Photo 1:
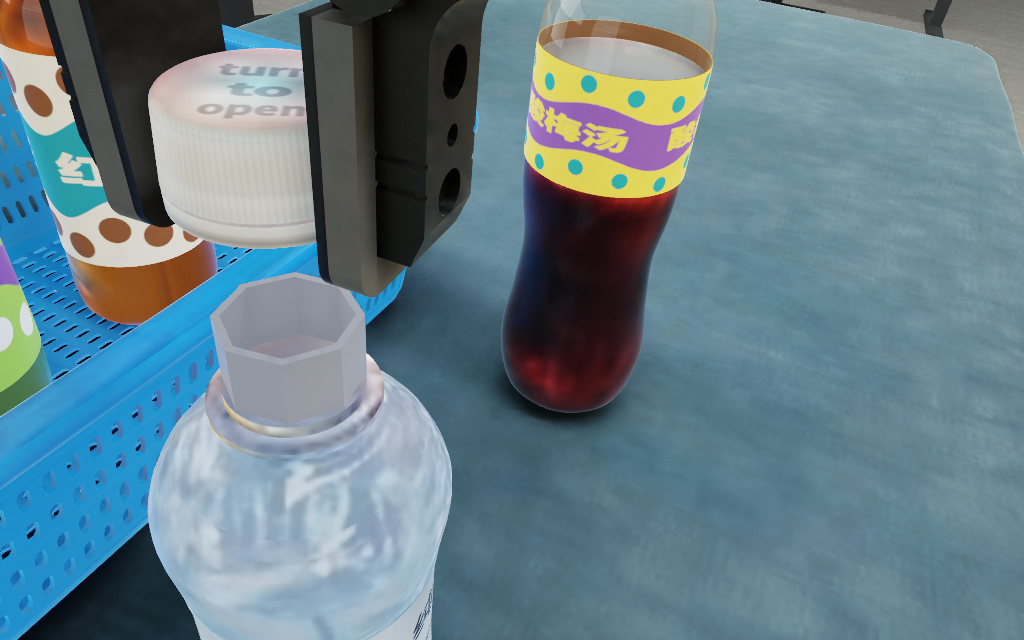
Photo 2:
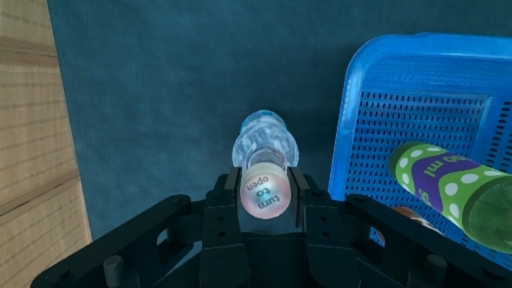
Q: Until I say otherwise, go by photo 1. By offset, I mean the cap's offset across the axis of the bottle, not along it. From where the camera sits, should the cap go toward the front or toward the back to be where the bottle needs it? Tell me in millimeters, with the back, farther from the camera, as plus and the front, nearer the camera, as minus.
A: +3 mm
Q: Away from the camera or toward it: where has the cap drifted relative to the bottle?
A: Toward it
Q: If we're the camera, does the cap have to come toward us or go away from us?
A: away from us
